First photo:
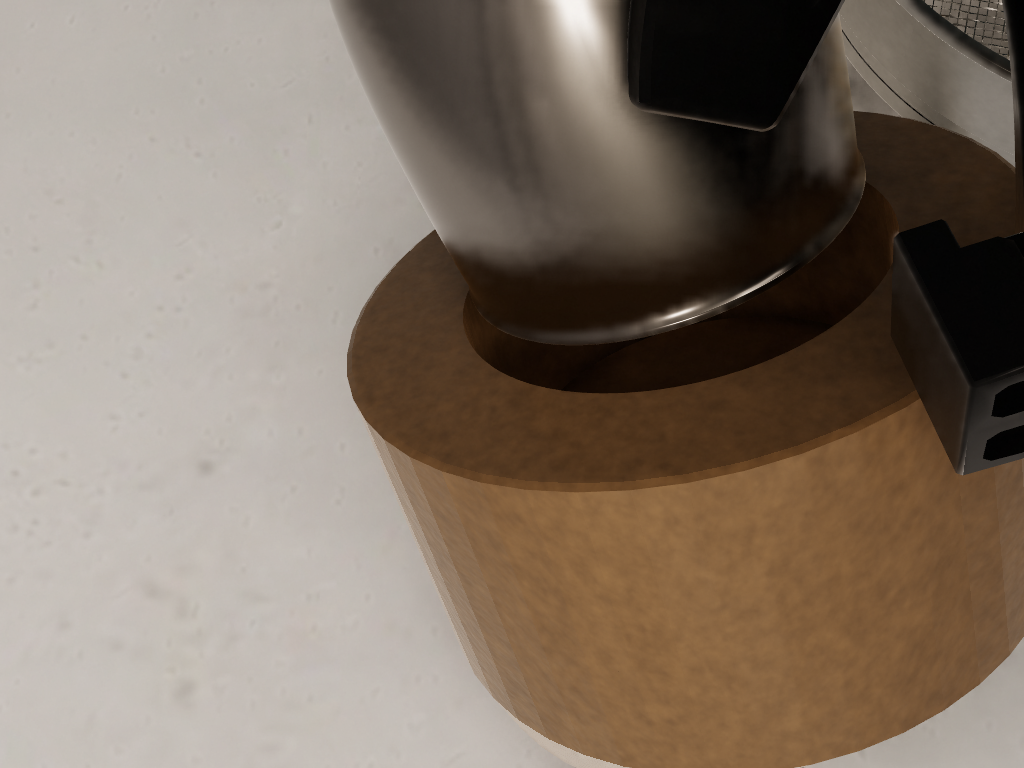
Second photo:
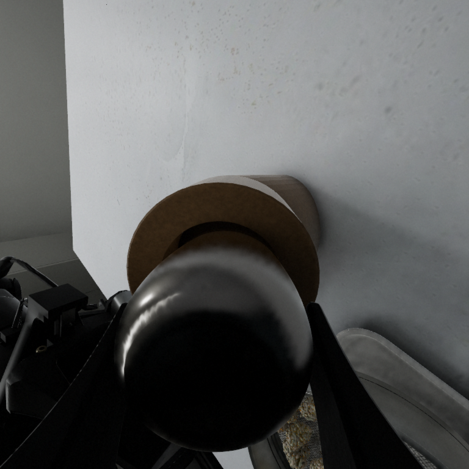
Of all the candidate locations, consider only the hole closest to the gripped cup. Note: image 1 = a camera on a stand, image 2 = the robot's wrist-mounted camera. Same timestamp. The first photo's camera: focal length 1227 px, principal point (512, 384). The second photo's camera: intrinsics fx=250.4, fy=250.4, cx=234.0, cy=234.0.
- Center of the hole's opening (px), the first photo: (671, 261)

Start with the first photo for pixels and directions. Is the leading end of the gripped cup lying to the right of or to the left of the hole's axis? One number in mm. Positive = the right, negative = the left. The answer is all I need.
-0.4
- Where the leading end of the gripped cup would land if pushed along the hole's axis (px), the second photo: (226, 282)
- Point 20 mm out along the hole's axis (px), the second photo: (216, 298)
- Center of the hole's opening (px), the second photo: (220, 280)

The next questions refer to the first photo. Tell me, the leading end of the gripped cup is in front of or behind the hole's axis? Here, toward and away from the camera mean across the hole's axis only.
Behind

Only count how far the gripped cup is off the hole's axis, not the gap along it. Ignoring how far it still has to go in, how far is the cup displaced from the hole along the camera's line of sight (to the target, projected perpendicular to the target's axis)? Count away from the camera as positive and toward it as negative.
+3.8 mm

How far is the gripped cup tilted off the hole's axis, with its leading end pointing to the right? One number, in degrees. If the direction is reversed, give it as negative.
+4.8

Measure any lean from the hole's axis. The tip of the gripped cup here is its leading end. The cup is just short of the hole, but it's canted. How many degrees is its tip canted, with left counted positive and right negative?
-4.8°
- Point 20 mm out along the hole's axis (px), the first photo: (646, 157)
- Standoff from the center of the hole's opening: 5.4 mm
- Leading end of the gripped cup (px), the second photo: (225, 286)
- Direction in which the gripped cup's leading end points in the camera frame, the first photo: [0.35, 0.78, 0.52]
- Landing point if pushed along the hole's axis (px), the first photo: (666, 251)
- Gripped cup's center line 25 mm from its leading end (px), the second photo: (222, 307)
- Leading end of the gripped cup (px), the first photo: (660, 225)

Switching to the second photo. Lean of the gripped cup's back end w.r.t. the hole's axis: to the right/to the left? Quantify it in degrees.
0.4° right
